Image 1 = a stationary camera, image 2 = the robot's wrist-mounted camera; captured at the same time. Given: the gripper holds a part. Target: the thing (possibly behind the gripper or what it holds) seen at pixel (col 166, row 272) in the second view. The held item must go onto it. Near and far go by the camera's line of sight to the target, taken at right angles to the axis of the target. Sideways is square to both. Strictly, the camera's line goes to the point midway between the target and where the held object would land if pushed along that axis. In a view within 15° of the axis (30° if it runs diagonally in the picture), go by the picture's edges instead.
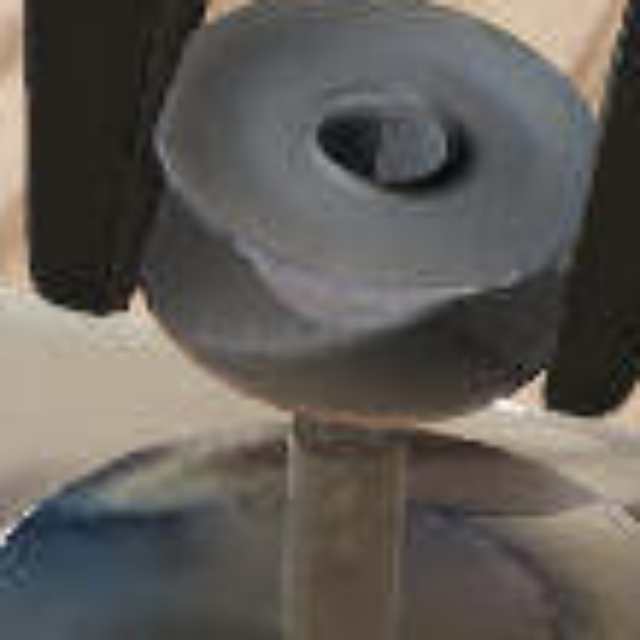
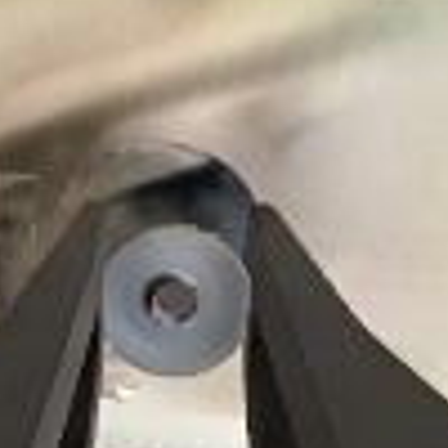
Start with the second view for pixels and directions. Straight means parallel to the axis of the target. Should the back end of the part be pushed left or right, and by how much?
Right, 3°

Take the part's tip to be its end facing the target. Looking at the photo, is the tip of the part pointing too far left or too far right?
It's pointing too far right.

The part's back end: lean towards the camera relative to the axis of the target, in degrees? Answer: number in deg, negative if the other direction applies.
11

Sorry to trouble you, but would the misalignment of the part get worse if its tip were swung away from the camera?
Yes

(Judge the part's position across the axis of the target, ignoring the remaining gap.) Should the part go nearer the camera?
Yes

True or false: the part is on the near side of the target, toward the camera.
False

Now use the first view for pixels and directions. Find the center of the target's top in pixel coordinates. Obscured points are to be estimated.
[348, 428]

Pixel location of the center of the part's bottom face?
[356, 269]

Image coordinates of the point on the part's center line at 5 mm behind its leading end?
[370, 191]

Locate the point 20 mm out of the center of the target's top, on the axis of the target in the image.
[366, 68]

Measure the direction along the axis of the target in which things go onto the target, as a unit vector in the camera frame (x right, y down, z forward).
[-0.11, 0.83, 0.55]

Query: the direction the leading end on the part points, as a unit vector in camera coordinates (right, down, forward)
[-0.22, 0.71, 0.66]

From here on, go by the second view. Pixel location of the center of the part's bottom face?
[174, 294]

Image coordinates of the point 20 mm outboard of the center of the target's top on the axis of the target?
[185, 314]

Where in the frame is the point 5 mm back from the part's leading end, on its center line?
[175, 299]

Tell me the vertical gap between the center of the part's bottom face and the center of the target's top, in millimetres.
8.6

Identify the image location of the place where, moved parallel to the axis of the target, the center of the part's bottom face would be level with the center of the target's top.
[167, 277]

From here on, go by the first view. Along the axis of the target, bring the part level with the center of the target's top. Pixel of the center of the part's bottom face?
[348, 418]

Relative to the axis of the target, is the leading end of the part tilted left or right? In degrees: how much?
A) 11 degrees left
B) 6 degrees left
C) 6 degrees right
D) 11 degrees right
B

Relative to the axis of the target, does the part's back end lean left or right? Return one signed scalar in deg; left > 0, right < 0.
-6
